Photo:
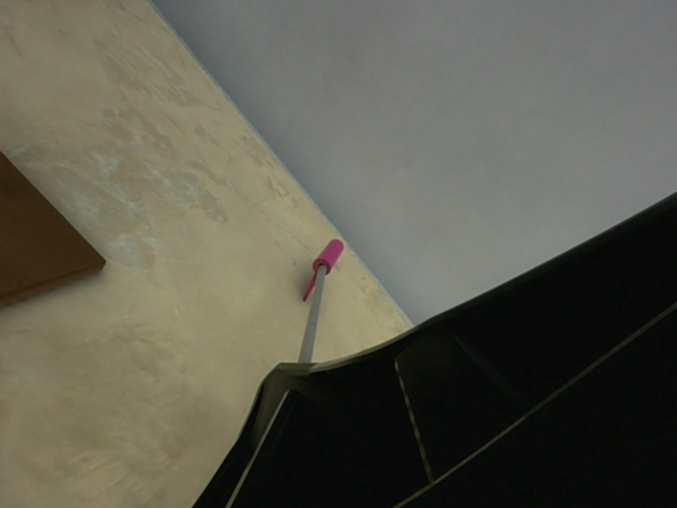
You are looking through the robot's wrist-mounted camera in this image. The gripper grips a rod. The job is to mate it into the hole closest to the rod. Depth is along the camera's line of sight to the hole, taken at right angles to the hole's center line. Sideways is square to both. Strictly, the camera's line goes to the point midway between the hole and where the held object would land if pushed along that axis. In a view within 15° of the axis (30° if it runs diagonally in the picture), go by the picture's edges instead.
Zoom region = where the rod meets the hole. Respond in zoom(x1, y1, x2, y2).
zoom(270, 220, 370, 320)
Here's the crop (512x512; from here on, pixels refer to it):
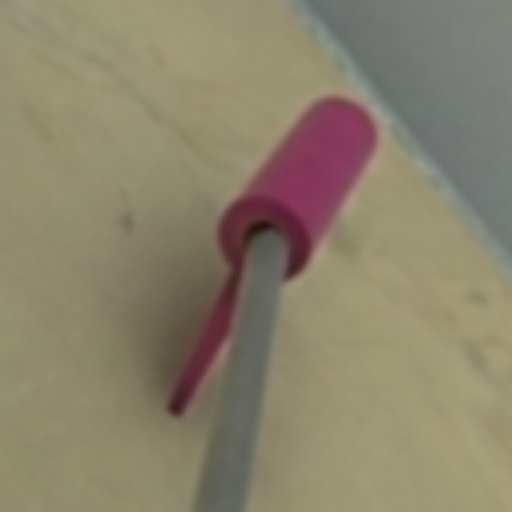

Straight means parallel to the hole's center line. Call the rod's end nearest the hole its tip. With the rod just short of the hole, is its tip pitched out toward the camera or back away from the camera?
Back away from the camera

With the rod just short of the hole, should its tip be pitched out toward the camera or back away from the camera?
Out toward the camera

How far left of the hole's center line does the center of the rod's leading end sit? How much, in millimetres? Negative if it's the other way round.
0

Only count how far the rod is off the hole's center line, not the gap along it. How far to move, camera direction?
4 mm away from the camera.

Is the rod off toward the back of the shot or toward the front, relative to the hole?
Toward the front

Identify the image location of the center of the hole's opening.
(263, 241)

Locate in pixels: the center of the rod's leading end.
(271, 233)

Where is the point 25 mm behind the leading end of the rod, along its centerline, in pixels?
(258, 302)

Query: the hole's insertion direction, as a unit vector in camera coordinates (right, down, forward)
[0.24, -0.39, 0.89]

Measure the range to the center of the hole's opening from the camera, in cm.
22.4 cm

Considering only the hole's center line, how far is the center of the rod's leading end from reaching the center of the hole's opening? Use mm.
2 mm

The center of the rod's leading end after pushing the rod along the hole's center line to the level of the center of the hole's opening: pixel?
(275, 228)

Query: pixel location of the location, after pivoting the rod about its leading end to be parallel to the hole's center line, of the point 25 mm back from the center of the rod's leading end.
(223, 303)
